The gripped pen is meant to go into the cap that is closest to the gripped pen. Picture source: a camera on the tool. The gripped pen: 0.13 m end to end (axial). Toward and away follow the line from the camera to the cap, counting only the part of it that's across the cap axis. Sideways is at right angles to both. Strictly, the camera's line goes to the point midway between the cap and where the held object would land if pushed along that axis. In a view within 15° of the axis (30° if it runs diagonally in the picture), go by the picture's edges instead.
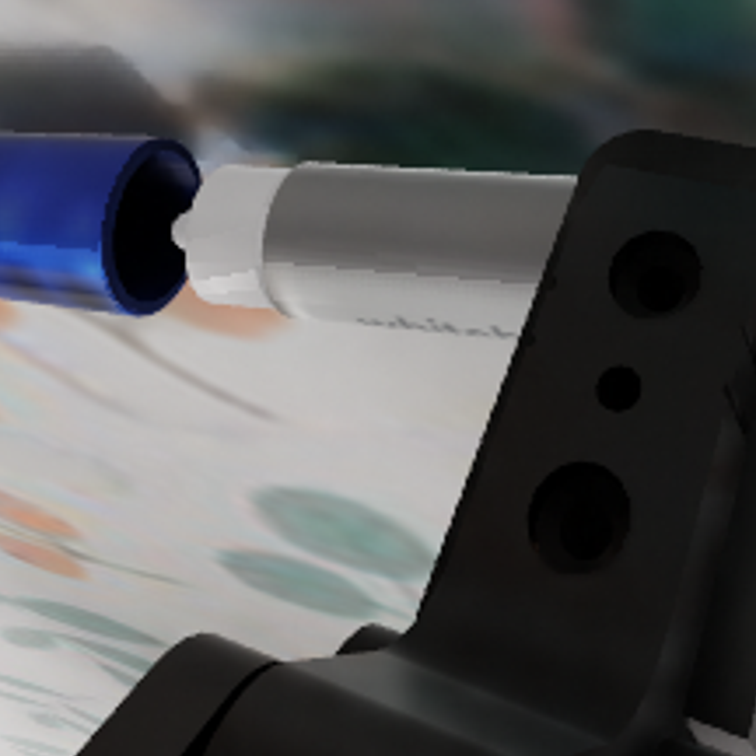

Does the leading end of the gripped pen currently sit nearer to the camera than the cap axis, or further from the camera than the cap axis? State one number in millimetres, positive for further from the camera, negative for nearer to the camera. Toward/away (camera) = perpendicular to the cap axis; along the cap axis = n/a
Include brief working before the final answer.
Leading end at (175, 229), cap at (158, 225)
Gap along the axis ≈ 0.9 mm
Pushed straight in, it lands at (167, 229)
Its miss has a component of 10.2 px further from the camera
Scale that way ≈ 6.06 px/mm
Offset = 10.2 / 6.06 = 1.7 mm
Answer: 1.7
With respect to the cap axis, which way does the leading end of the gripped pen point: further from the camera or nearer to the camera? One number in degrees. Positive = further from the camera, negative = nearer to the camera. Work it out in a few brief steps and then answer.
Leading end at (175, 229)
30 mm back along its center line: (461, 251)
If it were straight, that would be at (460, 252)
The difference has a component of 0.9 px further from the camera
At about 4.48 px/mm, that's 0.9 / 4.48 = 0.2 mm
Its tail end leans asin(0.2 / 30) = 0° that way
Answer: 0
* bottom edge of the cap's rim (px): (146, 303)
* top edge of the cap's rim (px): (169, 150)
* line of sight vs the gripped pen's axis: 56°
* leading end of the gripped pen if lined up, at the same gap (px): (165, 226)
